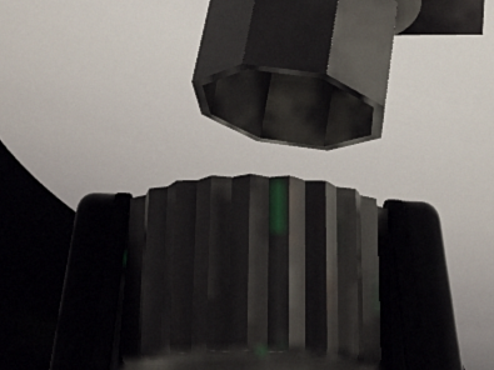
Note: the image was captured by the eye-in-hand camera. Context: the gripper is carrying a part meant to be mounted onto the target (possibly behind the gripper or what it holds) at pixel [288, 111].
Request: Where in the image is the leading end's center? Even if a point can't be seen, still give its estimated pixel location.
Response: (255, 220)

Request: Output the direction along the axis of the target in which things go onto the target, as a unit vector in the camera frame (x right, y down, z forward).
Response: [0.17, -0.89, 0.43]

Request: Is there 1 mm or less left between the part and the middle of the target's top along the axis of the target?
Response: No

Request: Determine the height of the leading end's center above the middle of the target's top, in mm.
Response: 17.2 mm

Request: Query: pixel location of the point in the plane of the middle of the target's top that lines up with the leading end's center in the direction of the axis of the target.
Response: (277, 95)

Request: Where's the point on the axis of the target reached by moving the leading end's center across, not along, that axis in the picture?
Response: (267, 233)

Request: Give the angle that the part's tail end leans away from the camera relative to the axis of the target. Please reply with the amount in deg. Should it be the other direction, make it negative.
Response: -1.3

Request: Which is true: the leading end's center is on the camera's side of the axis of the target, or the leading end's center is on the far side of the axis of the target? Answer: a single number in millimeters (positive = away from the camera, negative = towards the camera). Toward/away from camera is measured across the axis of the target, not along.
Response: -4.7

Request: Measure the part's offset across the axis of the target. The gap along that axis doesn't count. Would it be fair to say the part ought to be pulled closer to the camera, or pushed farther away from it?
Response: pushed

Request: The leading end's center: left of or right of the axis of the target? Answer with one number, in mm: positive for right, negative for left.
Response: -1.8

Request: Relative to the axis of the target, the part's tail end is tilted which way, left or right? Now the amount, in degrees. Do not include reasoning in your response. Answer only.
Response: Right, 9.0 degrees

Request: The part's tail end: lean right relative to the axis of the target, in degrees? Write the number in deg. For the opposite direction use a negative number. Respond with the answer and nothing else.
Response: 9.0
